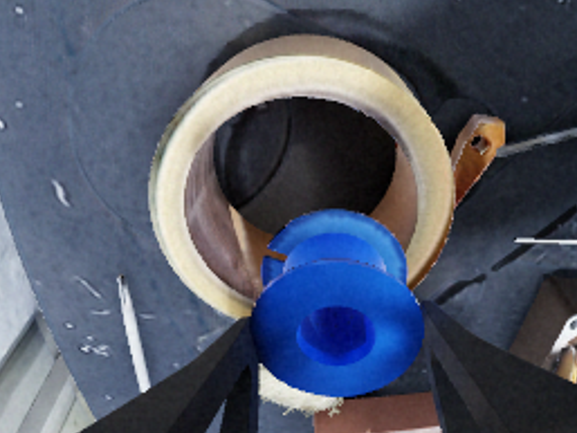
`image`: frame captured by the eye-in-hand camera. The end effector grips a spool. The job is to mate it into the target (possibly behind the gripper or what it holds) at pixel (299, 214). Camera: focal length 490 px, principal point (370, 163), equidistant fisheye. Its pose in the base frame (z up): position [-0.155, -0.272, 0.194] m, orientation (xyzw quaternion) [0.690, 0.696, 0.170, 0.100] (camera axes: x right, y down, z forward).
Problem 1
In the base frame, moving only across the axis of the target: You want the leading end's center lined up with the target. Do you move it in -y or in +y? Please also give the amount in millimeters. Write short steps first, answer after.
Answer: Move right ≈ -11.9 mm, along [0.03, 1.00, 0.00]
Move away from the camera ≈ -21.6 mm, along [1.00, -0.03, 0.00]
y: -11.9 × 1.0 + -21.6 × -0.03 = -11.3 mm
Answer: -y, 11.3 mm
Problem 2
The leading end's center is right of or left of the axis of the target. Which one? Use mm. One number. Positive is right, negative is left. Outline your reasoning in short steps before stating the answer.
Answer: Leading end at (334, 274), target at (299, 214)
Gap along the axis ≈ 3.6 mm
Pushed straight in, it lands at (334, 269)
Its miss has a component of 35.1 px right
Scale that way ≈ 2.95 px/mm
Offset = 35.1 / 2.95 = 11.9 mm
Answer: +11.9
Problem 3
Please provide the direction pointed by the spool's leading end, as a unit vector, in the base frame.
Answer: [0.05, 0.02, -1.00]
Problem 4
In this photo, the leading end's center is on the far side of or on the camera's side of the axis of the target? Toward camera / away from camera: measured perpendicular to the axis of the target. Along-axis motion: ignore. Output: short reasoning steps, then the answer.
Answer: Leading end at (334, 274), target at (299, 214)
Gap along the axis ≈ 3.6 mm
Pushed straight in, it lands at (334, 269)
Its miss has a component of 54.2 px away from the camera
Scale that way ≈ 2.51 px/mm
Offset = 54.2 / 2.51 = 21.6 mm
Answer: Far side
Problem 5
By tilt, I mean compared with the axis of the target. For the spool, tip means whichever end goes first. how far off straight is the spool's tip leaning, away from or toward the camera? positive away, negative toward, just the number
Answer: +3°
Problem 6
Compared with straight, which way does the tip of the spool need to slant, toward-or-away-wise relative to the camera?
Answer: Toward the camera
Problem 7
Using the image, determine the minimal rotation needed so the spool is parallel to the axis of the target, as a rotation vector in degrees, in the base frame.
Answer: [-1, 3, 0]
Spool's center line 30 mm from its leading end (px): (335, 329)
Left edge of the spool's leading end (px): (261, 273)
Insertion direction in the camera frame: [-0.09, -0.37, 0.92]
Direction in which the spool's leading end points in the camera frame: [-0.08, -0.33, 0.94]
